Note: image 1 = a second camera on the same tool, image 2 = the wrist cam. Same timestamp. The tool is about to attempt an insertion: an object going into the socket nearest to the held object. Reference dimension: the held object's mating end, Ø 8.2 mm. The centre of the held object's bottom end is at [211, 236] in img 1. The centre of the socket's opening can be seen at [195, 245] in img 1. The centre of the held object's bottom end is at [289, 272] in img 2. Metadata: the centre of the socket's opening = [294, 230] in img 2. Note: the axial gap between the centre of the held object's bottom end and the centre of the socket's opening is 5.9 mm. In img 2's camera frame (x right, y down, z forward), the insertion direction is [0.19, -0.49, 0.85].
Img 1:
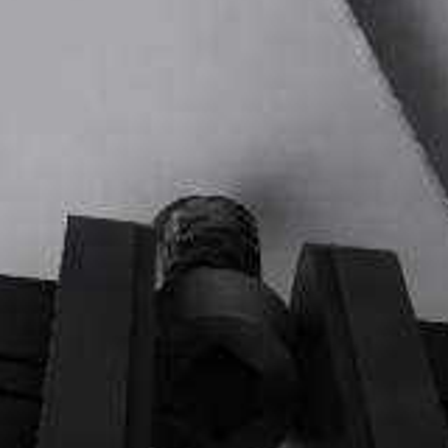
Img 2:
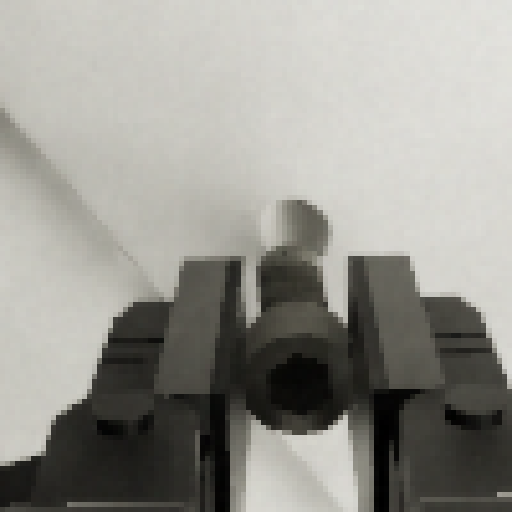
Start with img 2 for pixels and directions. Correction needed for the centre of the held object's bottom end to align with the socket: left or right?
left

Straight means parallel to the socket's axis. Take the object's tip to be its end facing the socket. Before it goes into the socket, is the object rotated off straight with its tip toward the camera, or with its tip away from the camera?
It's rotated with its tip away from the camera.

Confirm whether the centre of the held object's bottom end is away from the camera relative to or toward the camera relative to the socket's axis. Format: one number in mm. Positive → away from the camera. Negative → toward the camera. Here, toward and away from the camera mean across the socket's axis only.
2.4

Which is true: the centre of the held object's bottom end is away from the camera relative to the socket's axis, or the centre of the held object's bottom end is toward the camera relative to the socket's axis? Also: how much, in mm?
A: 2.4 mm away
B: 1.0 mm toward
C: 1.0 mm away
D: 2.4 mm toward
A
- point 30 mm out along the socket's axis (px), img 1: [298, 375]
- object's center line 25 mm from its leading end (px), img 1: [215, 374]
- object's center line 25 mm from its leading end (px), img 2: [298, 371]
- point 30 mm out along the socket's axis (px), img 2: [241, 366]
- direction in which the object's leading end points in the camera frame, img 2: [-0.05, -0.39, 0.92]
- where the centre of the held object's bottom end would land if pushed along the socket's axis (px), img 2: [298, 248]
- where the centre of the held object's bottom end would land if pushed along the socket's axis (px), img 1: [194, 215]

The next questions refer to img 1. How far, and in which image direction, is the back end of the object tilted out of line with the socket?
15° to the left

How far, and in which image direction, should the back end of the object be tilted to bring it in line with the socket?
15° to the right
